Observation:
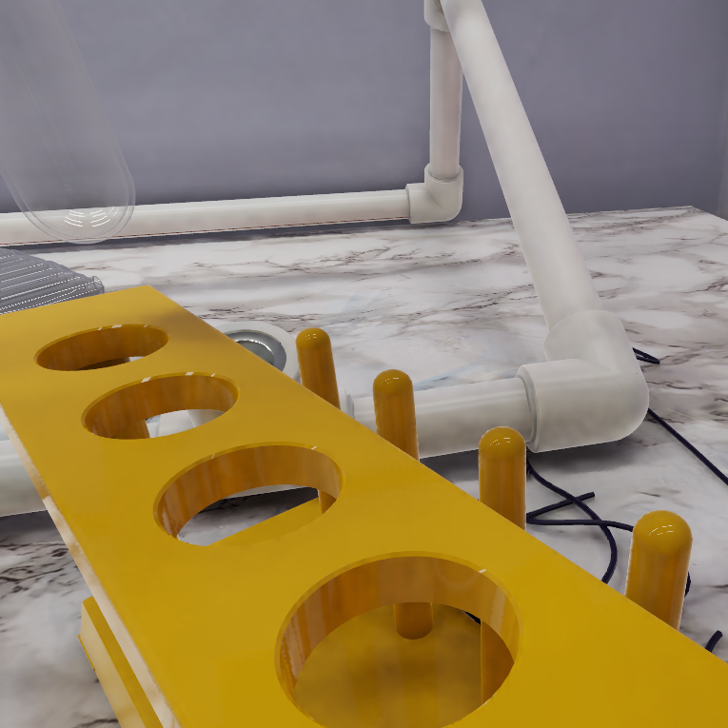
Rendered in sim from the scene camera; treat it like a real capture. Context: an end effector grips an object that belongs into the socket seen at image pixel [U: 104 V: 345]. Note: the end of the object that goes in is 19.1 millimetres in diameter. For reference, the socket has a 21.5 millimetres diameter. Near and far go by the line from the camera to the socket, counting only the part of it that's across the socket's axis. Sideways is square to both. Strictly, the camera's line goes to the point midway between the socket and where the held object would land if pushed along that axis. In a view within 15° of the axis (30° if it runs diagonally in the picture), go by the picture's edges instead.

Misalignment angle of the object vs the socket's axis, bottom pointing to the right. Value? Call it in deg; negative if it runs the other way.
9

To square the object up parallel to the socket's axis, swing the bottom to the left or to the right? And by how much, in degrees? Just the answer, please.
Left, 9°

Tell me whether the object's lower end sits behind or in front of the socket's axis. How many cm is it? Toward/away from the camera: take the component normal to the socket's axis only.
Behind, 1.17 cm

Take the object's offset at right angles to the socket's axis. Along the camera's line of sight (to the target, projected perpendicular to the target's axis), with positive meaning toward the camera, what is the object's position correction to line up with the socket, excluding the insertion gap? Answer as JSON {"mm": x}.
{"mm": 11.7}

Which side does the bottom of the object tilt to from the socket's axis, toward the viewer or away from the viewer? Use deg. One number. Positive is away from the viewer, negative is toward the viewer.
3

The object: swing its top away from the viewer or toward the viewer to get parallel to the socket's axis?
Away
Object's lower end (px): (99, 240)
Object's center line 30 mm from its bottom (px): (16, 63)
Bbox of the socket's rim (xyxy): [36, 324, 168, 370]
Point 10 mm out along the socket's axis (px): (88, 293)
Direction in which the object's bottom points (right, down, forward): [0.11, 0.80, 0.59]
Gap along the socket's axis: 1.66 cm
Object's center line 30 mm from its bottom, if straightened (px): (46, 60)
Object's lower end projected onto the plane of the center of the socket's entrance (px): (123, 322)
